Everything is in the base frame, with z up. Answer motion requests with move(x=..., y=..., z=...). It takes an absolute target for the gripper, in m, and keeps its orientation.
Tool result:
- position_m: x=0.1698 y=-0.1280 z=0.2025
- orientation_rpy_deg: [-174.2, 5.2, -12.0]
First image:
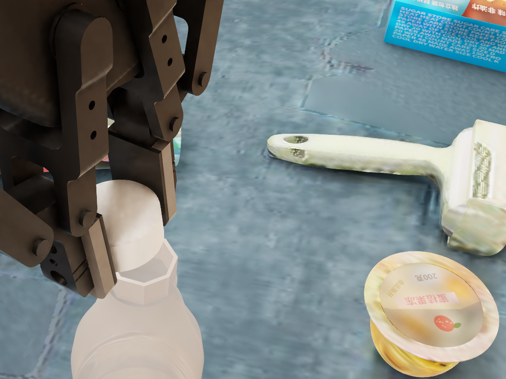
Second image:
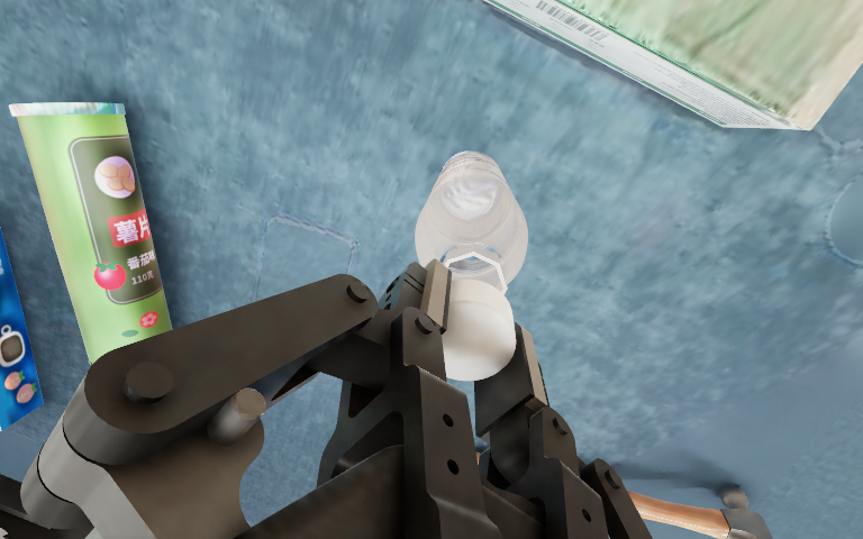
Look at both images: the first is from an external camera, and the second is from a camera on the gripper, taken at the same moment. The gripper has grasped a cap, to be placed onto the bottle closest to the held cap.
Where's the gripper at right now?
x=0.1698 y=-0.1280 z=0.2025
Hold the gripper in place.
move(x=0.1698, y=-0.1280, z=0.2025)
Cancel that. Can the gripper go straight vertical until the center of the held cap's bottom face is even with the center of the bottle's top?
move(x=0.1698, y=-0.1280, z=0.1921)
